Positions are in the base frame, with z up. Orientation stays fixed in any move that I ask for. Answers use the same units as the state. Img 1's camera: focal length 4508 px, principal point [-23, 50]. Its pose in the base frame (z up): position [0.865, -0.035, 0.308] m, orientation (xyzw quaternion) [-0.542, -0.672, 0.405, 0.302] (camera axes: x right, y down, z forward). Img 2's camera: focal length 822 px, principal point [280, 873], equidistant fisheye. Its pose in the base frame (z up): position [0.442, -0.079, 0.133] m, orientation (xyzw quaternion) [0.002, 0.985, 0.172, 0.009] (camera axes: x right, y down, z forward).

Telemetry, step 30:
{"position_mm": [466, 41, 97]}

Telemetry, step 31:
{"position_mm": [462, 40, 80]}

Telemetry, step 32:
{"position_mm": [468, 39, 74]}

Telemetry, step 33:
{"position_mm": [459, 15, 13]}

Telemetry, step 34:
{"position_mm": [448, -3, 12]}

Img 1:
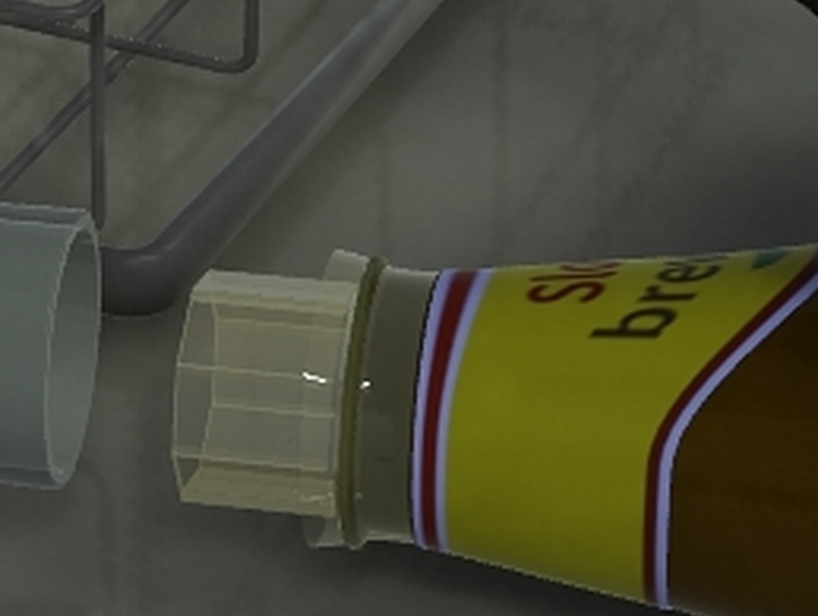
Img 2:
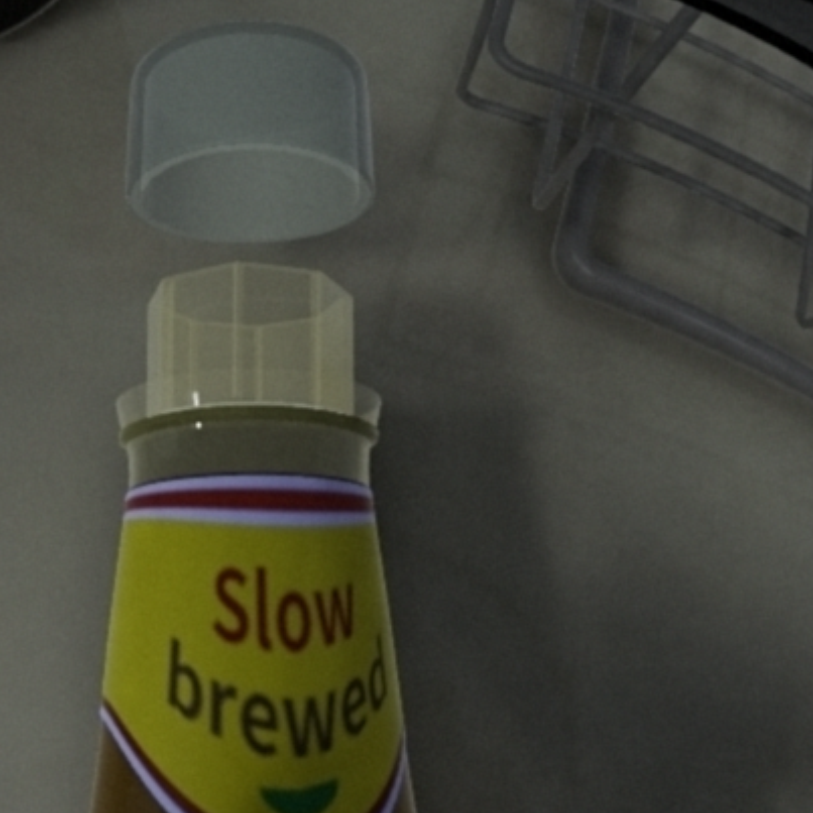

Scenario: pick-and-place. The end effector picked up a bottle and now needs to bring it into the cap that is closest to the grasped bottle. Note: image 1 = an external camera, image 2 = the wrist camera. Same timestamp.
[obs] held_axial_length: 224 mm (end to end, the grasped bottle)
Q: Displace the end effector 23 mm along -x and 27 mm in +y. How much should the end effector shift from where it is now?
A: [-23, 27, 0]
